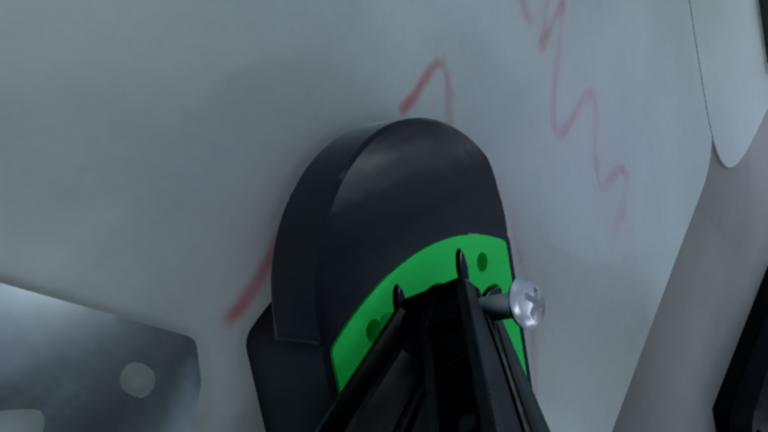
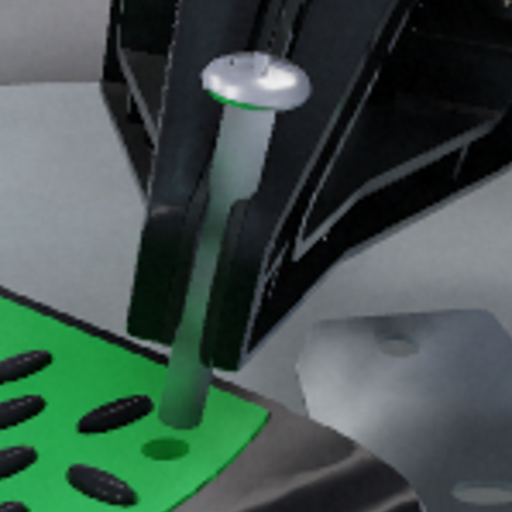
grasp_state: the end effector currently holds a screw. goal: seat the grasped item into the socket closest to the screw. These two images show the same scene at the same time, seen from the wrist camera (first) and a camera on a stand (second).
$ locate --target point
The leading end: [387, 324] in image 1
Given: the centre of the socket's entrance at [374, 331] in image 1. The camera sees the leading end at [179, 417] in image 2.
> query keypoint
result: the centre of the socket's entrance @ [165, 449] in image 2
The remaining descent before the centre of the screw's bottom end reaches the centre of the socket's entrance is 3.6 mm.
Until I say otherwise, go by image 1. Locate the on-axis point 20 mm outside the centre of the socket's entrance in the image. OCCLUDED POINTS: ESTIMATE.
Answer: [471, 340]
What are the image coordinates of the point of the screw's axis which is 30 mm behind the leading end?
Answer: [529, 302]
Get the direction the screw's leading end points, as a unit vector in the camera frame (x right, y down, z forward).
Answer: [-0.68, 0.21, 0.70]
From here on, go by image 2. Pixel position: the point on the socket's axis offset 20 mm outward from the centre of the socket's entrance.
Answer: [161, 229]
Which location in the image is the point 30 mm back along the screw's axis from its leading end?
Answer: [257, 76]
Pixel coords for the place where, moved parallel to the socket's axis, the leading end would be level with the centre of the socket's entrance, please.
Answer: [179, 454]
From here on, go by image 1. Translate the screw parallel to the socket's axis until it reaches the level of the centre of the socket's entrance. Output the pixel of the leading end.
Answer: [371, 322]
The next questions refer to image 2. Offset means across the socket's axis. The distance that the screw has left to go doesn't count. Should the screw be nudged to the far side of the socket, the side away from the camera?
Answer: Yes
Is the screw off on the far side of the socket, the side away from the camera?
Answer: No
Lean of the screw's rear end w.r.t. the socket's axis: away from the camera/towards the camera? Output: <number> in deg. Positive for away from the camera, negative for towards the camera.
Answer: -7
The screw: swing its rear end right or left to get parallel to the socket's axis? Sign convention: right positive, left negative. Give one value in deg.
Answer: -11
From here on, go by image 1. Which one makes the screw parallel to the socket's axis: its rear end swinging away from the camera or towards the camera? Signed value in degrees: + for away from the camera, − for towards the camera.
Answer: 9
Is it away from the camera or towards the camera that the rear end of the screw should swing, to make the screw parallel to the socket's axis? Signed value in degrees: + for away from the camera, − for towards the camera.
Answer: 9
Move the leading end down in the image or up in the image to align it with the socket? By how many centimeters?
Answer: down, 0.14 cm
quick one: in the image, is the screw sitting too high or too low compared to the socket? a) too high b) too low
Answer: a
